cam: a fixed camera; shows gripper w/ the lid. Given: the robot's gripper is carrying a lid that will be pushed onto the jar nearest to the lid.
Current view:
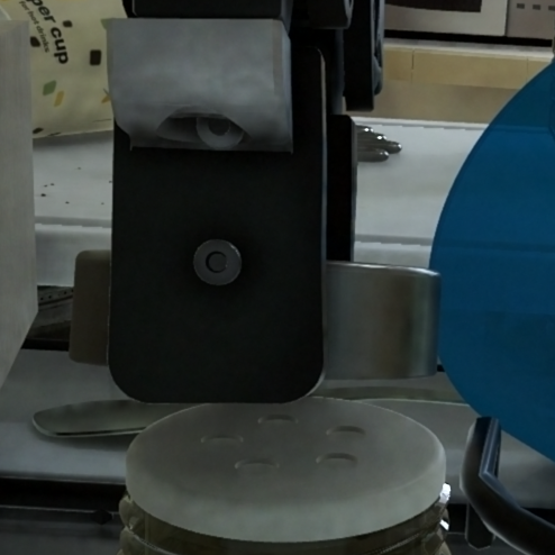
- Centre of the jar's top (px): [288, 443]
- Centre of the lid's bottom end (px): [256, 367]
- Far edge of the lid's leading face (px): [256, 359]
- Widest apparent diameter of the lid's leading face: 367 px
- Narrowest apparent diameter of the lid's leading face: 19 px
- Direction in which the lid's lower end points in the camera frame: [-0.05, 1.00, -0.08]
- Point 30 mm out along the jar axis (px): [295, 207]
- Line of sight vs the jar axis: 69°
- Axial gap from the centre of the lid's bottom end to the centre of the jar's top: 9.7 mm
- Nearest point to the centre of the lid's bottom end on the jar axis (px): [290, 368]
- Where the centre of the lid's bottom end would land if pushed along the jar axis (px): [254, 442]
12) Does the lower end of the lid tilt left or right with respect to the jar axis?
Left
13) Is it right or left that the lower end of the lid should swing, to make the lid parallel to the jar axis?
Right
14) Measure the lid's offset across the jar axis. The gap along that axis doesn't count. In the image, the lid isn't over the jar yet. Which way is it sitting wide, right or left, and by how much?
Left, 4.2 mm
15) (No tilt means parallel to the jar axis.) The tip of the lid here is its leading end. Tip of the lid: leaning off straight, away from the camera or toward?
Toward
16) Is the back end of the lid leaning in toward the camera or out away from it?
away
